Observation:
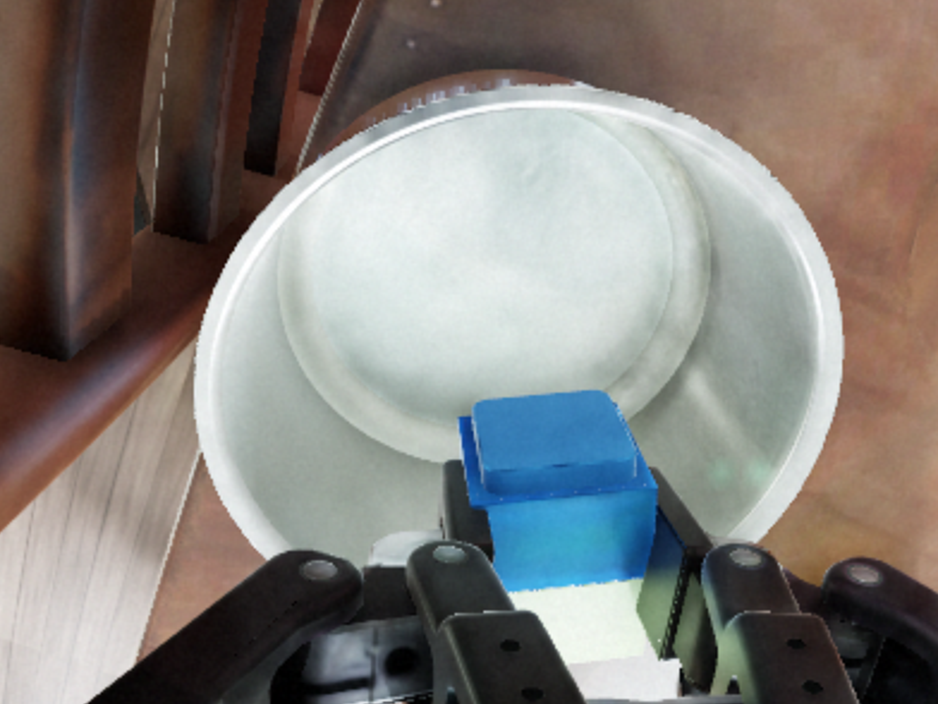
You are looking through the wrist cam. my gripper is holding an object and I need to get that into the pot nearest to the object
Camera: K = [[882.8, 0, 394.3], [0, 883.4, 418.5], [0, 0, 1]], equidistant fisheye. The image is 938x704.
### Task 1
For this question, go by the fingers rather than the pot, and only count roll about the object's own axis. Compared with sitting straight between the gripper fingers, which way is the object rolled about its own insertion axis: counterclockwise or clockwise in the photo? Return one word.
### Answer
counterclockwise
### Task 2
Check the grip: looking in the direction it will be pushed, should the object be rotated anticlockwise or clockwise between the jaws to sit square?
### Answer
It should be rotated clockwise between the jaws.
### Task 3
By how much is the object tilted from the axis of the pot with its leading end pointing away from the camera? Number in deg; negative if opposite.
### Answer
6
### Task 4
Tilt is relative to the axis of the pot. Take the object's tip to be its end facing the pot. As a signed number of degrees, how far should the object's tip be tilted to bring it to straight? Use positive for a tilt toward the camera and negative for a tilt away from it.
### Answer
+6°
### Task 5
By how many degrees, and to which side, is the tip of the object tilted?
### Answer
2° to the left
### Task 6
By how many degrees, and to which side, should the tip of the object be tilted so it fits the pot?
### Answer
2° to the right
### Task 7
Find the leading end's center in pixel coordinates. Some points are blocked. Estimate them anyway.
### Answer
(539, 491)
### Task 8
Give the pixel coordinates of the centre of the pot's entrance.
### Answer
(531, 422)
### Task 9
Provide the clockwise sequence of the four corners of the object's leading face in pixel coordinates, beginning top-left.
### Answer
(457, 416), (616, 401), (611, 557), (468, 571)
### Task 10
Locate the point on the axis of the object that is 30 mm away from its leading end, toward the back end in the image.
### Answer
(563, 581)
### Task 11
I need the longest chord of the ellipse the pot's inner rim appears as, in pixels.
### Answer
627 px
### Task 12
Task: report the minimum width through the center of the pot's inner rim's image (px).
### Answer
529 px
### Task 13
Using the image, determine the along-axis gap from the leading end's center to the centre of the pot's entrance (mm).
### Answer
24 mm
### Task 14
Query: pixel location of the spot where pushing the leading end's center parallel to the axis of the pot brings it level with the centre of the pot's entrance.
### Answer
(524, 425)
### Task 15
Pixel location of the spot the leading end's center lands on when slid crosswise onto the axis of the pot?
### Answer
(547, 488)
